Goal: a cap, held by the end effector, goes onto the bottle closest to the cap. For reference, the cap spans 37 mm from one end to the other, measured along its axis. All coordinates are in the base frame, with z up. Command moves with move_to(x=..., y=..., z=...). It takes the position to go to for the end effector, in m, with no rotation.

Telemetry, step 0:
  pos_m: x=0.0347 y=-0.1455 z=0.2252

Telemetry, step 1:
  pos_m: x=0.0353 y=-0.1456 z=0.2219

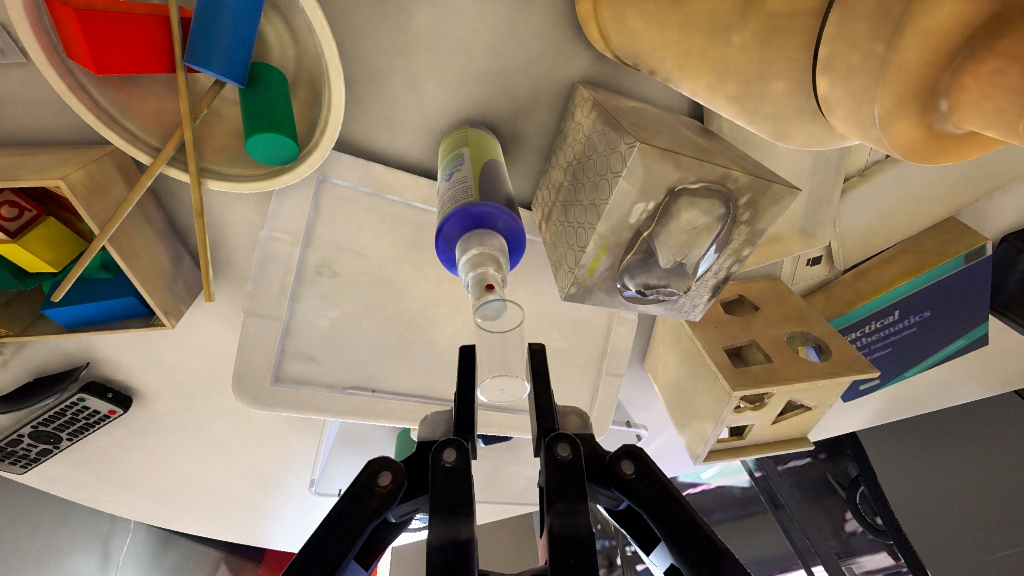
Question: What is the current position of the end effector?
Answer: x=0.0353 y=-0.1456 z=0.2219
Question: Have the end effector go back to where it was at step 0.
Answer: move_to(x=0.0347, y=-0.1455, z=0.2252)
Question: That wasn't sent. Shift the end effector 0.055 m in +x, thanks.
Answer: move_to(x=0.0903, y=-0.1456, z=0.2219)
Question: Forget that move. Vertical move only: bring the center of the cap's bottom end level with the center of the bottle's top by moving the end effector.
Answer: move_to(x=0.0353, y=-0.1456, z=0.2180)
